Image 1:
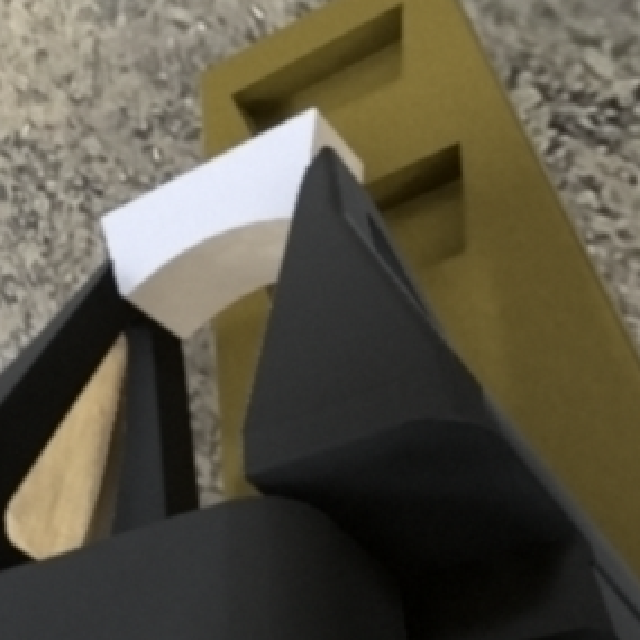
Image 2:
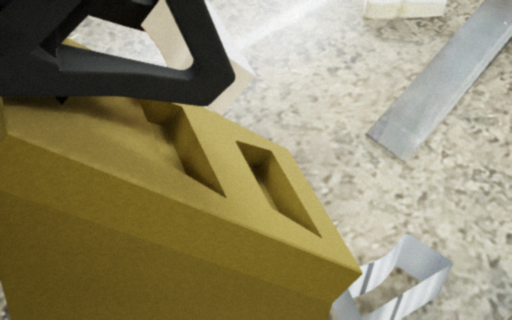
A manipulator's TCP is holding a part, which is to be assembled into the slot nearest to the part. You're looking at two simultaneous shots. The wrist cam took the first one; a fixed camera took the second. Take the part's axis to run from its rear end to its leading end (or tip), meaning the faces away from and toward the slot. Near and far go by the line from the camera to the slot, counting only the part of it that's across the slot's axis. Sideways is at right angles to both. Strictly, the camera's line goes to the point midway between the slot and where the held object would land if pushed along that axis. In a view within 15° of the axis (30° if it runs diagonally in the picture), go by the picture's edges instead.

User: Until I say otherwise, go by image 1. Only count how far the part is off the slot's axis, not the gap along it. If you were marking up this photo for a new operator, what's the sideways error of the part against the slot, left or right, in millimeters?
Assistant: Left, 16.3 mm
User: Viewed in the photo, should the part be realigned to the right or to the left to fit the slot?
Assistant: Right
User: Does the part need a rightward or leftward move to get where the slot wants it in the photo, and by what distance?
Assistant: Rightward, 16.3 mm
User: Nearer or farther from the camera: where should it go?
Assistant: farther
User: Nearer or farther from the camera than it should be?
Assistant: nearer
